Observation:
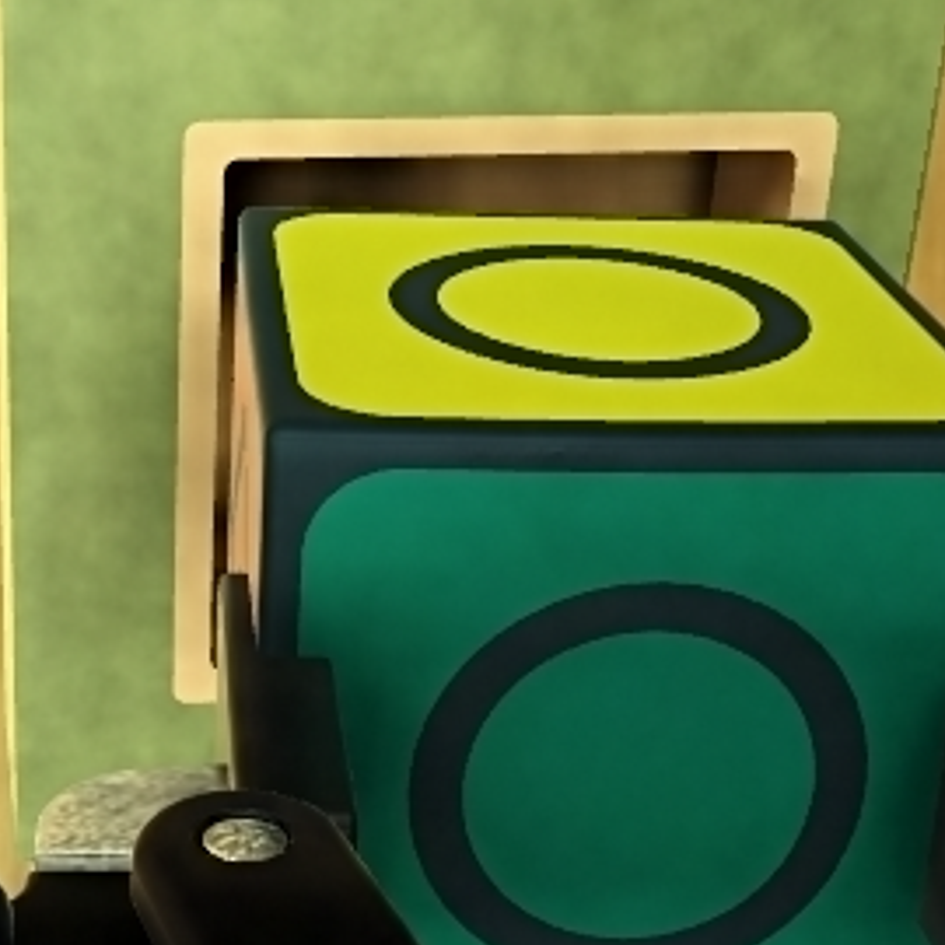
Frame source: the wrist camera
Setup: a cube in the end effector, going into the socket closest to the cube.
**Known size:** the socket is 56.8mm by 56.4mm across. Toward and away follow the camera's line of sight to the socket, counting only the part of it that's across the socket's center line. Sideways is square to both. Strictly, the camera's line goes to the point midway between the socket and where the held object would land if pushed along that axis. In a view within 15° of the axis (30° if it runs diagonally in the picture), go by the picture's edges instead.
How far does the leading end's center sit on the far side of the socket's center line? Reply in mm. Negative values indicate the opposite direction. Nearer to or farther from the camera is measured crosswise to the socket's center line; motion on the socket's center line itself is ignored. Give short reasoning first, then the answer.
Leading end at (521, 488), socket at (495, 419)
Gap along the axis ≈ 19.2 mm
Pushed straight in, it lands at (473, 398)
Its miss has a component of 29.2 px closer to the camera
Scale that way ≈ 8.64 px/mm
Offset = 29.2 / 8.64 = 3.4 mm
So: -3.4
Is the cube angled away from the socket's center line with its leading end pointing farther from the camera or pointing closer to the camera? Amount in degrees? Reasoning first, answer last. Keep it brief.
If it were straight, the cube would be seen about 32° from end-on
It's seen about 24° from end-on
Its tail end leans 32 - 24 = 8° closer to the camera, so its leading end points farther from the camera
So: 8 deg farther
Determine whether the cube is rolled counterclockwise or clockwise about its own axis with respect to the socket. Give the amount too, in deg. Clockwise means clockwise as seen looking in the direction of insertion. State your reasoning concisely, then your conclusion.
Across its leading end, its midline runs from (229, 484) to (808, 492)
Matched to the socket, that would run from (229, 487) to (808, 490)
So it's rolled about 1° clockwise
So: 1 deg clockwise
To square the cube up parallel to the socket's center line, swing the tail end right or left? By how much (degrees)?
3 deg right
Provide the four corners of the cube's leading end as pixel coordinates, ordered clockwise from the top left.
(237, 203), (842, 216), (777, 746), (222, 743)
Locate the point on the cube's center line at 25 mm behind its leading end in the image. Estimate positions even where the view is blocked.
(566, 604)
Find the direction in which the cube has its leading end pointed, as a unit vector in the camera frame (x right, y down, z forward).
[-0.06, -0.34, 0.94]
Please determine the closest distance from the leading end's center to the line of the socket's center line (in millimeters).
3.5
